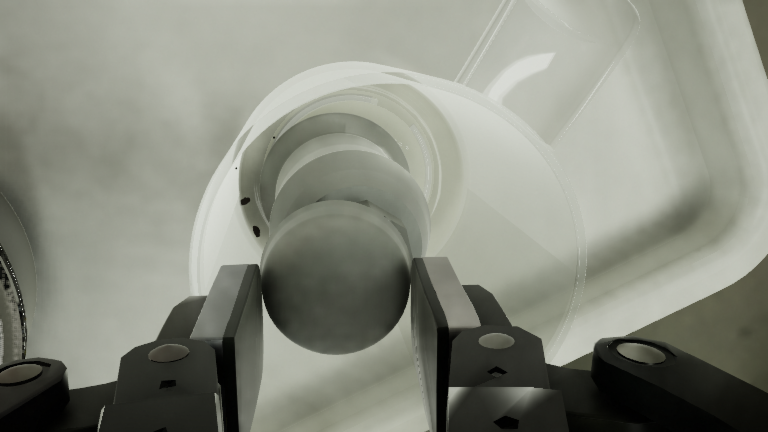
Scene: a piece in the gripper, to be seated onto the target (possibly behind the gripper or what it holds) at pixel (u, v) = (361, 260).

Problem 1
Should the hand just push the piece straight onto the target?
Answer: Not yet. Tilt the piece's rear end 4° right and 2° away from the camera, pivoting on its leading end. Move the piece 6 mm right and 5 mm away from the camera. Then slide it straight on.
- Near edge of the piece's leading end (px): (314, 202)
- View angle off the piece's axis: 19°
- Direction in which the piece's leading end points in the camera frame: [-0.05, -0.26, 0.96]
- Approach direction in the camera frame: [-0.14, -0.27, 0.95]
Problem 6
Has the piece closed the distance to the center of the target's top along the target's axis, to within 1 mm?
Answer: No
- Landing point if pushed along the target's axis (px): (329, 246)
